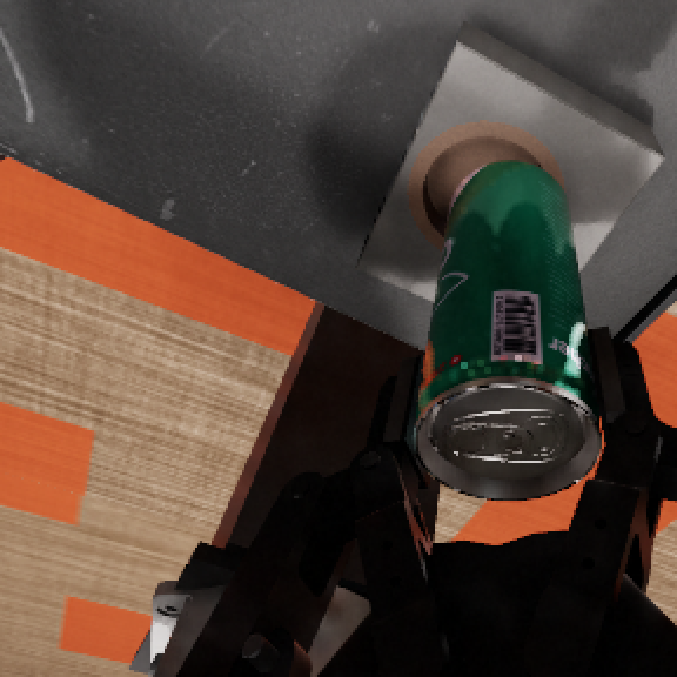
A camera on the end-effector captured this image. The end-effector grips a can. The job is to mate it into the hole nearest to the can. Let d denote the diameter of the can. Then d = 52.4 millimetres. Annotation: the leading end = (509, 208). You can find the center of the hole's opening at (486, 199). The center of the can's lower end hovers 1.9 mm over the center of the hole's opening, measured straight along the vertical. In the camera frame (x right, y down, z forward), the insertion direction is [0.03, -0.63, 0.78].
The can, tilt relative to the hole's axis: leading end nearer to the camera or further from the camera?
Nearer

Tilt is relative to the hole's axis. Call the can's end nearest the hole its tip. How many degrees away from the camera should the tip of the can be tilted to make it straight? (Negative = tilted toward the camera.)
2°

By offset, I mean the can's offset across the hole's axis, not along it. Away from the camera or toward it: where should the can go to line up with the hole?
Toward it

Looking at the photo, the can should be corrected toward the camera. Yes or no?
Yes
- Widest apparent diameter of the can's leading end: 106 px
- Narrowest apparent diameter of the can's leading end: 94 px
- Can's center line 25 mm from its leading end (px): (509, 238)
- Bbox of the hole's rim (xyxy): [423, 136, 550, 253]
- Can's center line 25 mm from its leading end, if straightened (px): (508, 237)
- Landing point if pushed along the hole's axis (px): (509, 206)
